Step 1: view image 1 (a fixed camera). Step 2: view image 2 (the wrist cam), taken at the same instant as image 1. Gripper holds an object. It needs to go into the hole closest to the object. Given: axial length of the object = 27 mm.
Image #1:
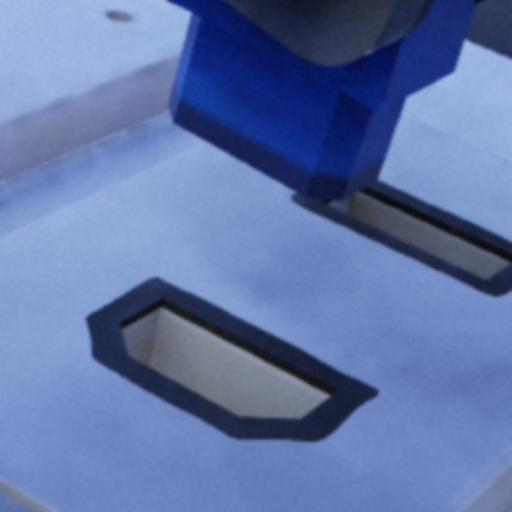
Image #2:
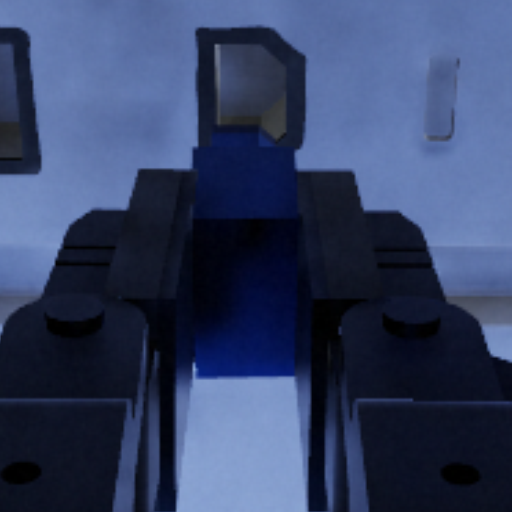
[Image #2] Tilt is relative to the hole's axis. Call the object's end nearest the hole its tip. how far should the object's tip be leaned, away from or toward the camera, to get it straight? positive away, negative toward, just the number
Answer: -5°

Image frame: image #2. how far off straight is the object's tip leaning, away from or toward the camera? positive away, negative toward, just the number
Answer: +5°

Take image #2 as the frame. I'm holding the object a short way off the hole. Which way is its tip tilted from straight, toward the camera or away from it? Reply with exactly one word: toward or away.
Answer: away
